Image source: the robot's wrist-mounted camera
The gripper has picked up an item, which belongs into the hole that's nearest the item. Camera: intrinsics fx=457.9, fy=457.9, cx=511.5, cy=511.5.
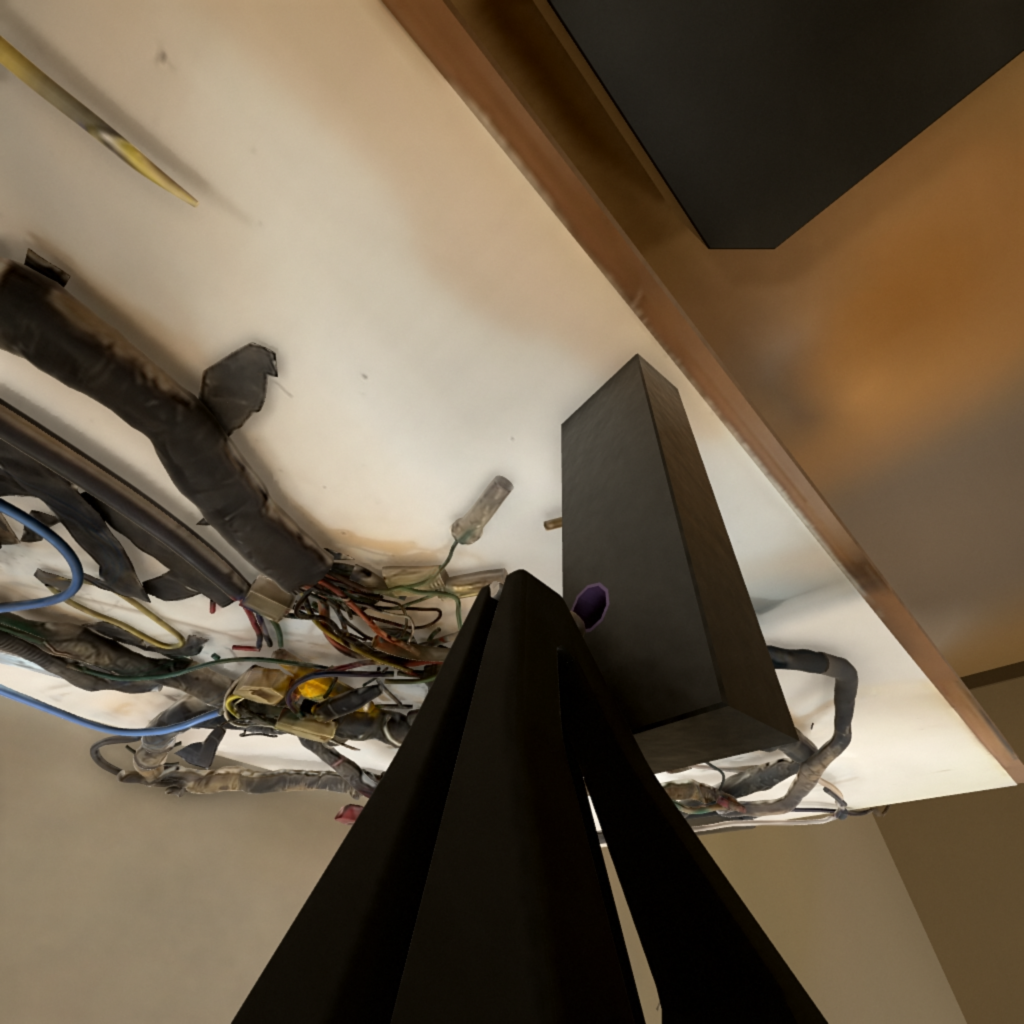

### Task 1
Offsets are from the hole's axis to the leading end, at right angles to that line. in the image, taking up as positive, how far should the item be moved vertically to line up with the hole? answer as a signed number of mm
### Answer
+6 mm
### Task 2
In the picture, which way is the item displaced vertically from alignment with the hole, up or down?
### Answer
Down
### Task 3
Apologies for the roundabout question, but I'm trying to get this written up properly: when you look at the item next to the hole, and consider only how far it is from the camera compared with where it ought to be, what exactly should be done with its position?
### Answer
Move it farther from the camera
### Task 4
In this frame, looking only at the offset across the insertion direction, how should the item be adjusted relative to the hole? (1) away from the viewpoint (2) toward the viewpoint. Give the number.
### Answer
1
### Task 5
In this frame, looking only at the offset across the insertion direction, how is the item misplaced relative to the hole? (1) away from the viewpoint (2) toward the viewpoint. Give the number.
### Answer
2
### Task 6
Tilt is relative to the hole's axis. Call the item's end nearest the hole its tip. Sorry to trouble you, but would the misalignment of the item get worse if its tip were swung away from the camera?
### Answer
Yes
